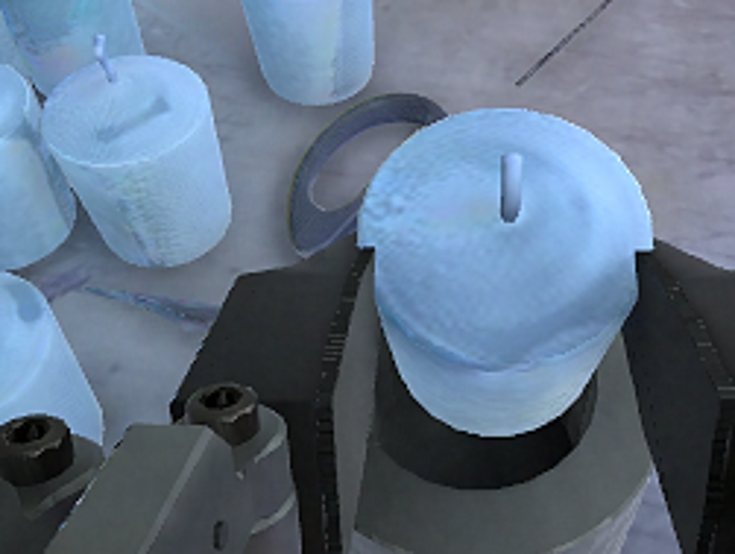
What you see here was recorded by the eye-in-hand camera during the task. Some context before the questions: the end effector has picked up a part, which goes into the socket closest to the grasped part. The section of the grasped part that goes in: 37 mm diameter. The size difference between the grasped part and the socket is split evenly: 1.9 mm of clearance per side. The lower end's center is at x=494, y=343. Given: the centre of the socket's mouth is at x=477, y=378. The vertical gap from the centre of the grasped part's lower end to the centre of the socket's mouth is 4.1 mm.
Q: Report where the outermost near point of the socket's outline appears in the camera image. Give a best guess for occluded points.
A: x=470, y=491
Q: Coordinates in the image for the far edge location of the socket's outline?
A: x=483, y=281
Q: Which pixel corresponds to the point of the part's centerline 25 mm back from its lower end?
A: x=500, y=279
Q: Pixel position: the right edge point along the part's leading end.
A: x=592, y=348
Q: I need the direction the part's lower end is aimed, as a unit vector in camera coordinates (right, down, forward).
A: [-0.03, 0.39, 0.92]
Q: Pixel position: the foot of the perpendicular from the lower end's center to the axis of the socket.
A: x=477, y=365
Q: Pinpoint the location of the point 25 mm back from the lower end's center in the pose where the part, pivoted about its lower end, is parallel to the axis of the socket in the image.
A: x=500, y=249
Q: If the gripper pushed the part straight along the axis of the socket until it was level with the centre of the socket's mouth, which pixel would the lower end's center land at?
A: x=493, y=356
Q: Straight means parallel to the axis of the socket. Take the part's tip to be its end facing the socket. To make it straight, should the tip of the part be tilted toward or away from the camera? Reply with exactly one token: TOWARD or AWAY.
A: TOWARD
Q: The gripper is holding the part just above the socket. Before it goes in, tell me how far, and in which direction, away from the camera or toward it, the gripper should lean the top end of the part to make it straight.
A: 12 degrees, away from the camera
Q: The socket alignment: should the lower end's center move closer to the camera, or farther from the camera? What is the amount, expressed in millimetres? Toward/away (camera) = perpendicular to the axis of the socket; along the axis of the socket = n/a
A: 4.6 mm closer
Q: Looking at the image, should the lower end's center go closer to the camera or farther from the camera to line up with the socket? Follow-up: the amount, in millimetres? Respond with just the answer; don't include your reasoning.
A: 4.6 mm closer
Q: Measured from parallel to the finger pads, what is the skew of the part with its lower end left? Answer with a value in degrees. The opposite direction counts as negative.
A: 0
